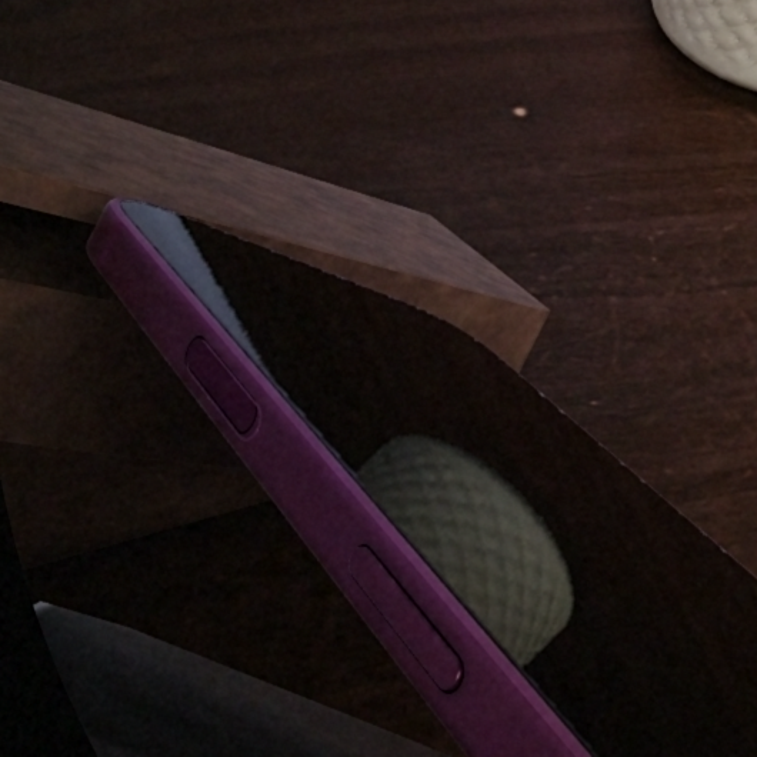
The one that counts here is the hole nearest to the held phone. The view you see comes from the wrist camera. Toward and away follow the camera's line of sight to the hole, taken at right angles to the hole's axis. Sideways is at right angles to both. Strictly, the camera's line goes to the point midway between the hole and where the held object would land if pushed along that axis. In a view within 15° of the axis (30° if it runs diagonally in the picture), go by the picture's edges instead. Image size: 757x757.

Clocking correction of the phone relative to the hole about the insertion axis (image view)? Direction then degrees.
CCW 6 deg
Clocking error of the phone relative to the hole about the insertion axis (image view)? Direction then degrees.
CW 6 deg
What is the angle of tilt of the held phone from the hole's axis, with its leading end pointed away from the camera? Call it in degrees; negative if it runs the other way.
1
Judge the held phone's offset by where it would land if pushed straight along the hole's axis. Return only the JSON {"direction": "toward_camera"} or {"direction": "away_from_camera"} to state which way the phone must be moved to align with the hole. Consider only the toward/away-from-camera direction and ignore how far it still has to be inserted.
{"direction": "away_from_camera"}
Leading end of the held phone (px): (287, 279)
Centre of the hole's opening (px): (210, 287)
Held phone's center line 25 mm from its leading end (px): (360, 353)
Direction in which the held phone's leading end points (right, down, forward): [-0.56, -0.45, 0.69]
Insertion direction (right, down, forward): [-0.57, -0.47, 0.68]
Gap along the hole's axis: 13 mm
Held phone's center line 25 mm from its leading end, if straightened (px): (361, 356)
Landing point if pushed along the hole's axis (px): (253, 245)
